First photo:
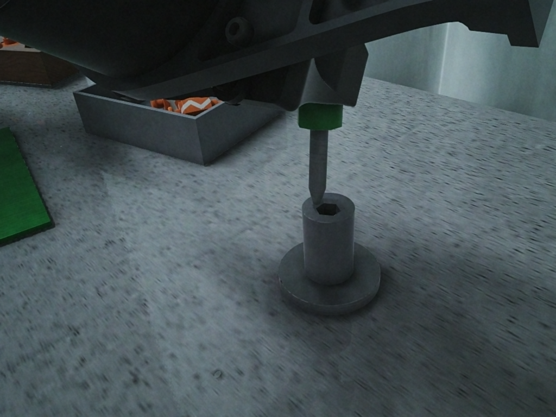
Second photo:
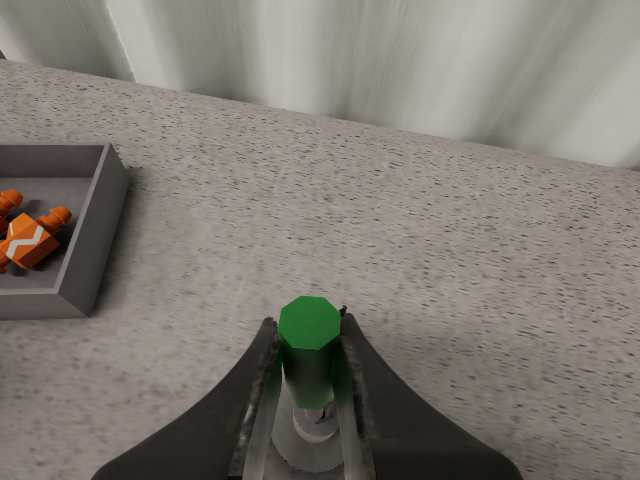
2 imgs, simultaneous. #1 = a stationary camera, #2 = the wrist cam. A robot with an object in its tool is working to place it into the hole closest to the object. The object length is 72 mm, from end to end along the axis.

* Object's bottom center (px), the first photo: [316, 203]
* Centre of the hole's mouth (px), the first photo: [328, 206]
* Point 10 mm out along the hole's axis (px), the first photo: [327, 186]
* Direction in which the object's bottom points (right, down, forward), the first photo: [0.00, 0.92, 0.39]
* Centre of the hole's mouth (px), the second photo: [319, 406]
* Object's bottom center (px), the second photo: [314, 418]
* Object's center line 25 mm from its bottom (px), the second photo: [312, 393]
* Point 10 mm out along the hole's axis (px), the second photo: [321, 402]
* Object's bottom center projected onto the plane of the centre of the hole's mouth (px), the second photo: [313, 419]
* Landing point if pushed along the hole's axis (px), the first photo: [316, 210]
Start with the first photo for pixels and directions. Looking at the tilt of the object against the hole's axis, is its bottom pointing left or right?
Left
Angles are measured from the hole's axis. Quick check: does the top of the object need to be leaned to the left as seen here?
Yes.
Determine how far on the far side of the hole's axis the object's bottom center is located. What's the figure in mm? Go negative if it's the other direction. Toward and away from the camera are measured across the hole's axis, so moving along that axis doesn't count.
-2.8
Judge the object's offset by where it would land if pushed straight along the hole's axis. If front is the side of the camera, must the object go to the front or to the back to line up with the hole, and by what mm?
To the back, 2.8 mm.
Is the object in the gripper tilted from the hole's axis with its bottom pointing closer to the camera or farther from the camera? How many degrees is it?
12° closer
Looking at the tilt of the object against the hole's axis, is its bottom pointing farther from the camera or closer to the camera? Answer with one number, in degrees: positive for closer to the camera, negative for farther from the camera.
12
